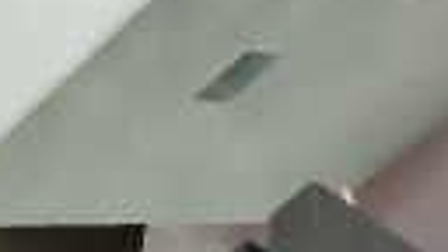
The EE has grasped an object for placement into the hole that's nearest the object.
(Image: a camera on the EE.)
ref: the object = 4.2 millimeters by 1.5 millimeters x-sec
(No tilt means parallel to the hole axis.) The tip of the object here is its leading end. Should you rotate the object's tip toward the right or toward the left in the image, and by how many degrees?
Toward the left, 10°
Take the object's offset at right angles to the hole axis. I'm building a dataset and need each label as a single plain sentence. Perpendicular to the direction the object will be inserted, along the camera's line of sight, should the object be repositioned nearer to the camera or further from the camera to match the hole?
It should be repositioned nearer to the camera.
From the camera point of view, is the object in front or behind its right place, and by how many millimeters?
Behind, 6.6 mm
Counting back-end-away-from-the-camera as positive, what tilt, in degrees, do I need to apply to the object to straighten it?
20 degrees
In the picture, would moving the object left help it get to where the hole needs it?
Yes
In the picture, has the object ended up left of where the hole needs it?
No
